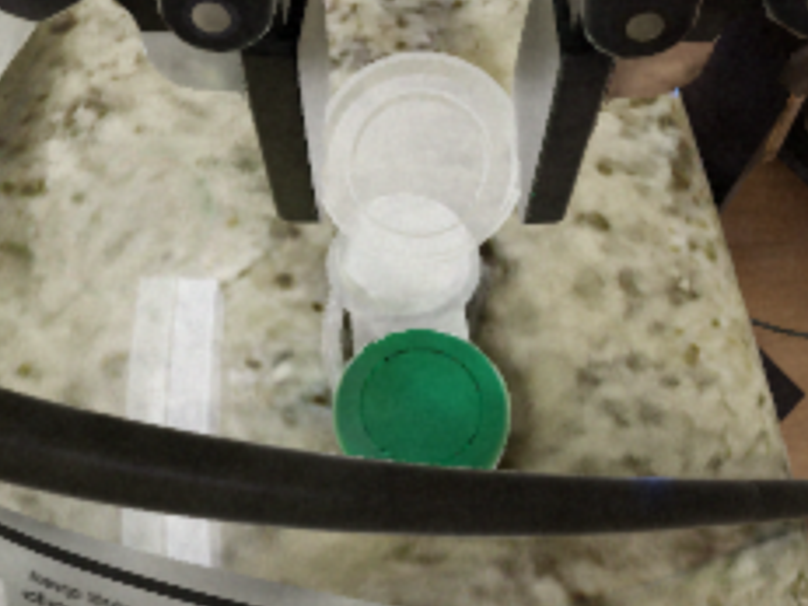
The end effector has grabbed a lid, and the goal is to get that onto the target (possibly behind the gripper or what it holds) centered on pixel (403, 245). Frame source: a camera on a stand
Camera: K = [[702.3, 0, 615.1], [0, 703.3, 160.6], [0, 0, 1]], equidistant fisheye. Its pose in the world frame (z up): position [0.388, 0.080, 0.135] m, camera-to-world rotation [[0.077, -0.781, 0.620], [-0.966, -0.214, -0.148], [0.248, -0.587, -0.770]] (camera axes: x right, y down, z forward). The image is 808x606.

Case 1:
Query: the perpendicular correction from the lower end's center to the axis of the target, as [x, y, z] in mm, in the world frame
[4.3, 3.6, 0.0]
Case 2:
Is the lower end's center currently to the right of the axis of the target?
yes
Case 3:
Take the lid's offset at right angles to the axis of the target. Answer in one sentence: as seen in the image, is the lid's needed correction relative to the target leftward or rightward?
Its needed correction is leftward.
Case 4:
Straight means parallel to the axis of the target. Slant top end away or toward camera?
away
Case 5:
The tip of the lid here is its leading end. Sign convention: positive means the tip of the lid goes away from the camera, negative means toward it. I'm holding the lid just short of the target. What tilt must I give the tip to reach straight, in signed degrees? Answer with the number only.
-20.8
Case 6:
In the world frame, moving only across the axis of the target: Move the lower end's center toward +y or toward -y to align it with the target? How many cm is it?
+y, 0.36 cm
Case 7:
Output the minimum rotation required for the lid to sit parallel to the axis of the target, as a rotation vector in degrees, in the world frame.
[-5, 20, 0]
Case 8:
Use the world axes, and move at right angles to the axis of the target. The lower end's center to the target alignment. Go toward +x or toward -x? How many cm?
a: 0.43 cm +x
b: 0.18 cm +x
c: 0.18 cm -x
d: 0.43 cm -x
a
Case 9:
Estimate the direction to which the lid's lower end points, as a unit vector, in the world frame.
[0.34, 0.09, -0.93]
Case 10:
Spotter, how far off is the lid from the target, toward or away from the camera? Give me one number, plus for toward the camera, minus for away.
+5.0 mm
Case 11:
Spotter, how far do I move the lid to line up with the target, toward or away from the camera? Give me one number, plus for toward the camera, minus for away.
-5.0 mm
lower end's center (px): [419, 165]
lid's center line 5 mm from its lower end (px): [420, 156]
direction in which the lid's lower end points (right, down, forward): [-0.29, 0.26, 0.92]
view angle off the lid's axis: 14.9°
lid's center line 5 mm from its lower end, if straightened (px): [420, 145]
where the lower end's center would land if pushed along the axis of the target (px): [416, 268]
